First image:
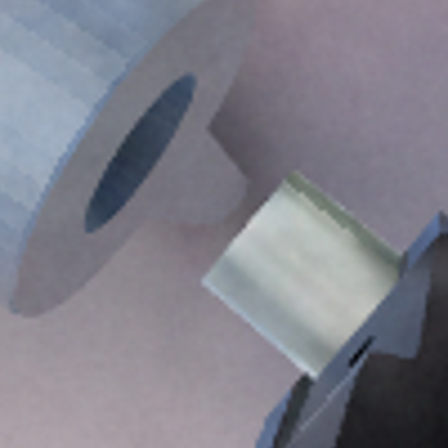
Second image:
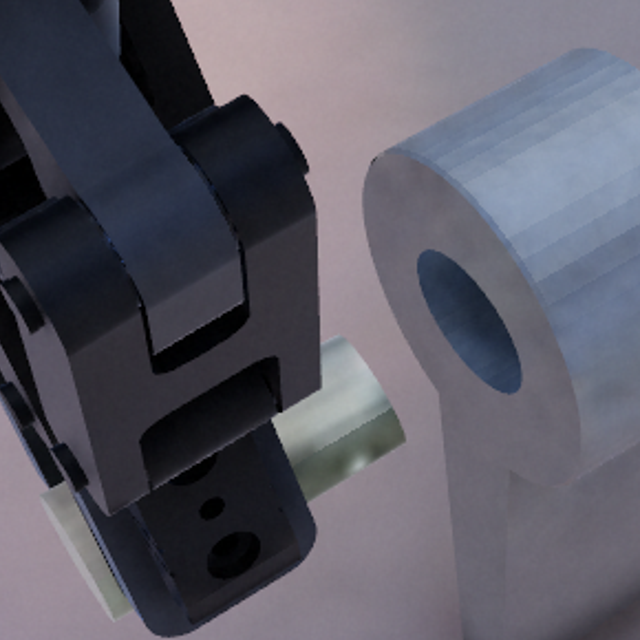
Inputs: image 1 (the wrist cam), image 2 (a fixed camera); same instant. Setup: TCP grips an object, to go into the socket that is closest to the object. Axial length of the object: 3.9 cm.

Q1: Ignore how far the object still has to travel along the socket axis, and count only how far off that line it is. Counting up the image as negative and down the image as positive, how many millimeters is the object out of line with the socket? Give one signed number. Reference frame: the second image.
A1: +1.2 mm
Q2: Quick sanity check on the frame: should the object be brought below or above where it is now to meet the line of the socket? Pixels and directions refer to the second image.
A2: Above
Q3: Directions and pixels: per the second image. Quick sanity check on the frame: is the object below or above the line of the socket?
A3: Below
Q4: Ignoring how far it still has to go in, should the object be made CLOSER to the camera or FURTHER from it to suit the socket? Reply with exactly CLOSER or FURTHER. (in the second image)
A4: CLOSER
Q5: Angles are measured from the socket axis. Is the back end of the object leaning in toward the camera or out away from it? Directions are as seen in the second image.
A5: away
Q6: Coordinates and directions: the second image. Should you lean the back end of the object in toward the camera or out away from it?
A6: toward
